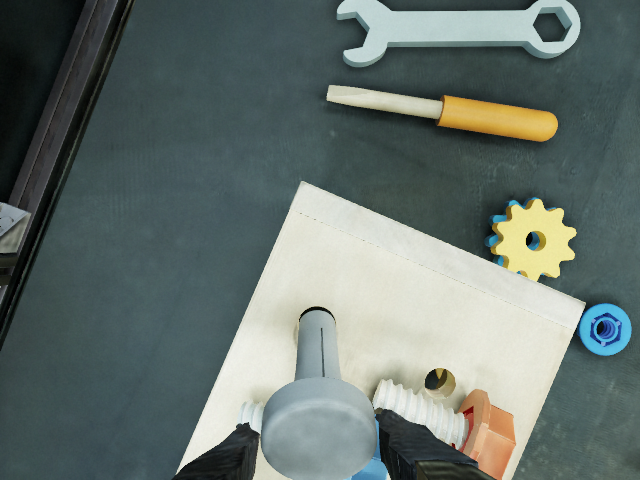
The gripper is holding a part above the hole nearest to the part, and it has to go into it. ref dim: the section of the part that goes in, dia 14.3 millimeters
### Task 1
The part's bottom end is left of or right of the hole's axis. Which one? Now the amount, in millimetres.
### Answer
right, 0.1 mm
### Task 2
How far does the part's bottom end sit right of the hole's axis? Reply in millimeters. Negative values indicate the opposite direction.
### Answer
0.1
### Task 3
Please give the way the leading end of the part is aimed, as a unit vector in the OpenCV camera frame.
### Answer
[-0.02, -0.44, 0.90]
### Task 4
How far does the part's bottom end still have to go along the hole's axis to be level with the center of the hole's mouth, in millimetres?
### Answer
Can't tell exactly from nearly end-on: roughly 0 to 18 mm. A side view would settle it.
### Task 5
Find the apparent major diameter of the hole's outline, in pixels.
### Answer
38 px
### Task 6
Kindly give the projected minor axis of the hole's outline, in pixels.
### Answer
38 px
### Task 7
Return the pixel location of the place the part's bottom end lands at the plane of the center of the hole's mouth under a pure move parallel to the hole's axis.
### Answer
(317,321)
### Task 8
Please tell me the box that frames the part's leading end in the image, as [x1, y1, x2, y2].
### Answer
[298, 309, 335, 339]
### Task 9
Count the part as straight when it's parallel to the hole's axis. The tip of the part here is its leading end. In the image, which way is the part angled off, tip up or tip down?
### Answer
Tip up
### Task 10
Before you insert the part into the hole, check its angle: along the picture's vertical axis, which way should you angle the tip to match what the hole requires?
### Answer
Down
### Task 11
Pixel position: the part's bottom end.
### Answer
(317,324)
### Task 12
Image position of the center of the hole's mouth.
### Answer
(316,325)
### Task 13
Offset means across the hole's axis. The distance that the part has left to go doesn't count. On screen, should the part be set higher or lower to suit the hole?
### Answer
lower
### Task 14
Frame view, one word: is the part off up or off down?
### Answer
up
